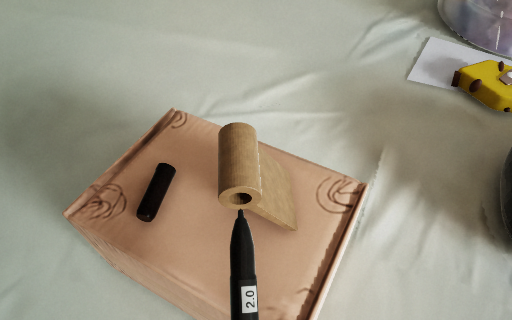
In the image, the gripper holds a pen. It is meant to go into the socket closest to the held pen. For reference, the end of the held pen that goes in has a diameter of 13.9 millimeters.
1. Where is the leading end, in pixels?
(240, 208)
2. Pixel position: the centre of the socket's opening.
(240, 198)
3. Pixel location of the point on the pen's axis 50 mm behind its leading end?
(244, 300)
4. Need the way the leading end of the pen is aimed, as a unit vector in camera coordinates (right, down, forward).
[-0.05, -0.94, 0.34]
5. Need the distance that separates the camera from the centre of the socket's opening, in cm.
21.4 cm
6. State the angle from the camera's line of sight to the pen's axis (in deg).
78°
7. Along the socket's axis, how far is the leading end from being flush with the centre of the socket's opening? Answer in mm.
11.0 mm
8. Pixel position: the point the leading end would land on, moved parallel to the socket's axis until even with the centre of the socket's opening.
(239, 192)
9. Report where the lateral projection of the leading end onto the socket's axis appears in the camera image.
(240, 214)
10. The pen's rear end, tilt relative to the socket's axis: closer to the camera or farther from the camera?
Farther
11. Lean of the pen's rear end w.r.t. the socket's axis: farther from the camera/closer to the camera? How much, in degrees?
Farther, 17°
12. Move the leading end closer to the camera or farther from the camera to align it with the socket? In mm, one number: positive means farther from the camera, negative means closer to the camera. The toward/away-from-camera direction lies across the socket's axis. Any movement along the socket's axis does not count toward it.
7.8
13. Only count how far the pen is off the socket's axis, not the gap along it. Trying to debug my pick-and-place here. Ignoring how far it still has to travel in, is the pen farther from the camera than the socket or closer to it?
Closer
